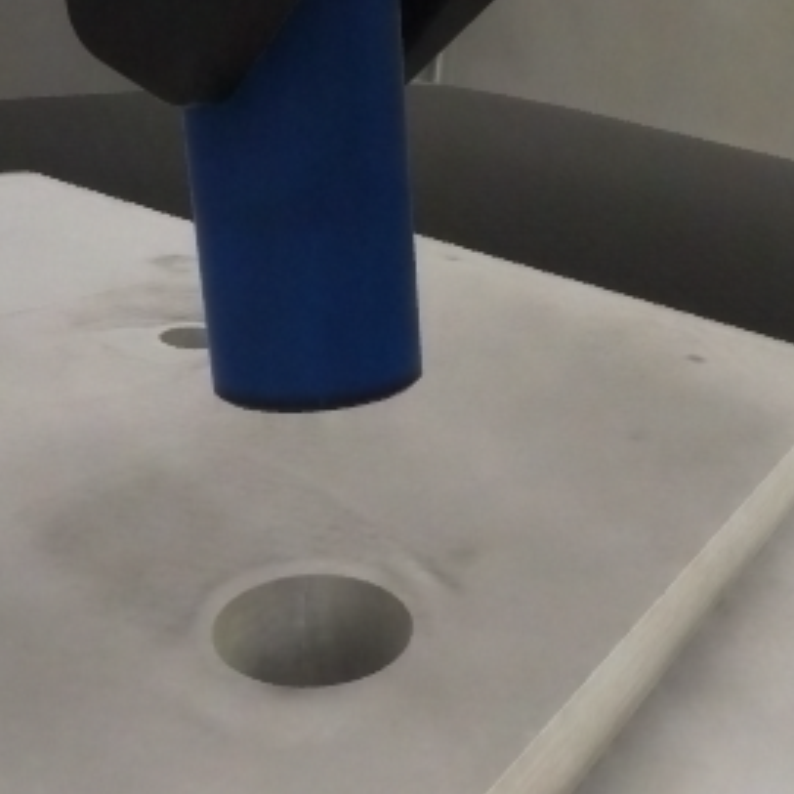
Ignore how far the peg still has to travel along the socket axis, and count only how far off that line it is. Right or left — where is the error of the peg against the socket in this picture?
Left
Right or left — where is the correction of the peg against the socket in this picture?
Right
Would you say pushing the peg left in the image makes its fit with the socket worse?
Yes
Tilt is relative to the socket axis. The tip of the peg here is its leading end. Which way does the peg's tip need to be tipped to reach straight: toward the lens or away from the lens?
Away from the lens, by 7°.
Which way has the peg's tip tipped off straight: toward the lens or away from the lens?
Toward the lens, by 7°.
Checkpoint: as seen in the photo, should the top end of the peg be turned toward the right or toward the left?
right
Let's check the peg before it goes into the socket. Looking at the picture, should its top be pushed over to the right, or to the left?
Right
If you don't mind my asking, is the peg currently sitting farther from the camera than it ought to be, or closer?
closer
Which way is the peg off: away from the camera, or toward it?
toward
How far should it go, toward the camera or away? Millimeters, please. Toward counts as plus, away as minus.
-3.5 mm
